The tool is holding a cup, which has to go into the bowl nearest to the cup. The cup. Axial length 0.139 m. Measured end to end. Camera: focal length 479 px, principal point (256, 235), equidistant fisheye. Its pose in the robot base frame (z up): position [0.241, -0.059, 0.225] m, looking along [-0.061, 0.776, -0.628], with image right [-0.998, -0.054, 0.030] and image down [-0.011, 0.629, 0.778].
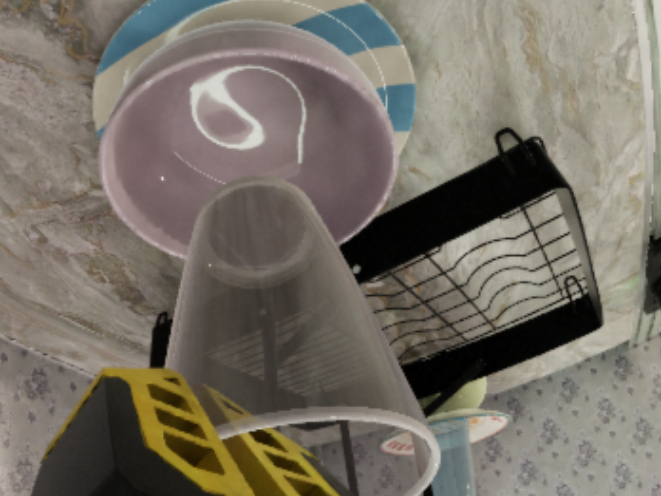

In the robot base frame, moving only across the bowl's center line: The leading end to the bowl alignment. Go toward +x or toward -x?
+x
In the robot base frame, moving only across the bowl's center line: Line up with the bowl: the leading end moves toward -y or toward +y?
-y
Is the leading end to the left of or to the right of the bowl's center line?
Right
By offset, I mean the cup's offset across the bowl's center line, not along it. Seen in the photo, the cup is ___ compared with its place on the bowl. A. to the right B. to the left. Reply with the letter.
A
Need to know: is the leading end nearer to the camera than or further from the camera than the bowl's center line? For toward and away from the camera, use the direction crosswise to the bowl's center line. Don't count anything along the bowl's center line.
Further
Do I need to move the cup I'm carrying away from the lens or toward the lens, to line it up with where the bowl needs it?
I need to move it toward the lens.
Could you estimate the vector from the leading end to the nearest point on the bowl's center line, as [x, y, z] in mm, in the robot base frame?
[3.8, -10.3, 0.0]
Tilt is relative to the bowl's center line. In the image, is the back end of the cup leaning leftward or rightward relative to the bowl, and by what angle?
Rightward, 3.3°
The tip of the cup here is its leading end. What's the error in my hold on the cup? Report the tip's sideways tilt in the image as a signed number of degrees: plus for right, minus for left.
-3.3°
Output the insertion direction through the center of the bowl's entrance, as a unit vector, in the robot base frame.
[0.00, 0.00, -1.00]
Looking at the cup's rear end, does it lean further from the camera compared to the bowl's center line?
No
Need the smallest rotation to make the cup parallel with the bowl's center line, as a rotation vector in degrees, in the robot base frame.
[-17, 2, 0]
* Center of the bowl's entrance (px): (249, 183)
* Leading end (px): (256, 229)
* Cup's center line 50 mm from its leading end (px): (266, 296)
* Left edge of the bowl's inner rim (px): (108, 189)
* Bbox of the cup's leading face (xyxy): [195, 174, 317, 277]
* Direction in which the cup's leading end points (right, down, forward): [-0.08, -0.55, 0.83]
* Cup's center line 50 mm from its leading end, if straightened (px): (260, 318)
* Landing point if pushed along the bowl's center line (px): (255, 197)
